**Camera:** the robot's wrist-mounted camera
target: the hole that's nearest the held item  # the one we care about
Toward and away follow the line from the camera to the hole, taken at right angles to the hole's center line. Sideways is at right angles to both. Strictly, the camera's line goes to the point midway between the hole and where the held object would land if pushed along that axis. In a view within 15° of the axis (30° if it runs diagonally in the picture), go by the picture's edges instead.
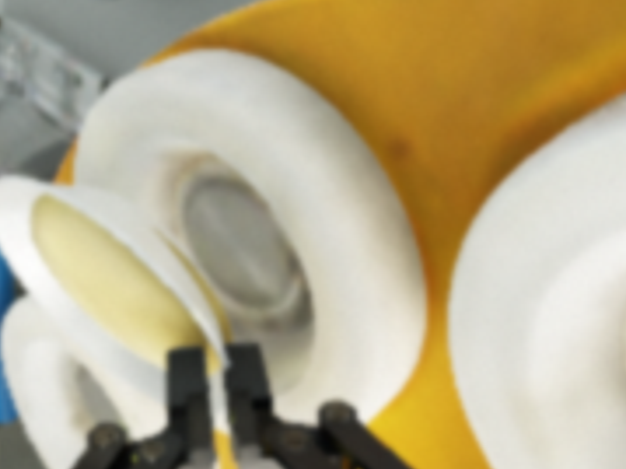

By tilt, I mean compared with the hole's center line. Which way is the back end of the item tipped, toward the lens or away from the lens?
Away from the lens

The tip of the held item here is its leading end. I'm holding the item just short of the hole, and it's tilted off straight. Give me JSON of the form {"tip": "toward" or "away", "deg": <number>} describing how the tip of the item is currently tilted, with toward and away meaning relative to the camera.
{"tip": "toward", "deg": 8}

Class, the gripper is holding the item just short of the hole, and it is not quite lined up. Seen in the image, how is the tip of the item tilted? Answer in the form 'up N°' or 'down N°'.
up 17°

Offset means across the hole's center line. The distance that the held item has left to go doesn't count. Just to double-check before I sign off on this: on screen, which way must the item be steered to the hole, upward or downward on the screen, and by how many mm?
Downward, 9.6 mm
